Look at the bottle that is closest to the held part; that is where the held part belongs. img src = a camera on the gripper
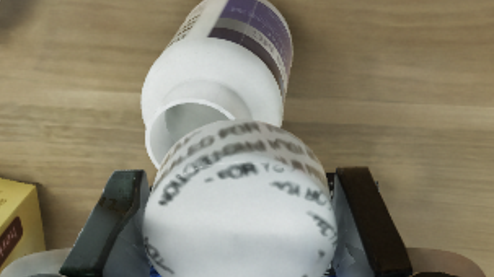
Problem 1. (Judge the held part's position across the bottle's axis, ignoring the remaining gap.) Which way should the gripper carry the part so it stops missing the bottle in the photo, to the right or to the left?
It should carry it to the left.
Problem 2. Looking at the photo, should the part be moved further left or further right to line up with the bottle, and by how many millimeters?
Further left, 14.7 mm
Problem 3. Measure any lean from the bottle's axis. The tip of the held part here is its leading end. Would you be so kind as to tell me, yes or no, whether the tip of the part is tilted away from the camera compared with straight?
Yes
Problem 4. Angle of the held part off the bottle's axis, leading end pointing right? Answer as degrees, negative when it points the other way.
-7
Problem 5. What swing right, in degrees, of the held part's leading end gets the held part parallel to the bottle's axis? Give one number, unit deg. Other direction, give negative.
7
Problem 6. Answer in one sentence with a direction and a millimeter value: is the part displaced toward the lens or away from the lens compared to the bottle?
It is displaced 14.5 mm toward the lens.
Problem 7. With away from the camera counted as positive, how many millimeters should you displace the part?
14.5 mm
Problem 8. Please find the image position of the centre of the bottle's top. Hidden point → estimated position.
[196, 147]
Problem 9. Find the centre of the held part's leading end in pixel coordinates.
[242, 194]
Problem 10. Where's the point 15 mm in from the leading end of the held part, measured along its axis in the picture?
[241, 237]
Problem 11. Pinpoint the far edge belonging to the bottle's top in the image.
[184, 187]
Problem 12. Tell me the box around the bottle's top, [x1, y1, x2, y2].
[144, 98, 249, 190]
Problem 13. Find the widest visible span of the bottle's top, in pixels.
107 px
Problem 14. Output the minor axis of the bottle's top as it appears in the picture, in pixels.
89 px
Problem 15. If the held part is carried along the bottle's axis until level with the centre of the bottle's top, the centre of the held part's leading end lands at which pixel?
[260, 122]
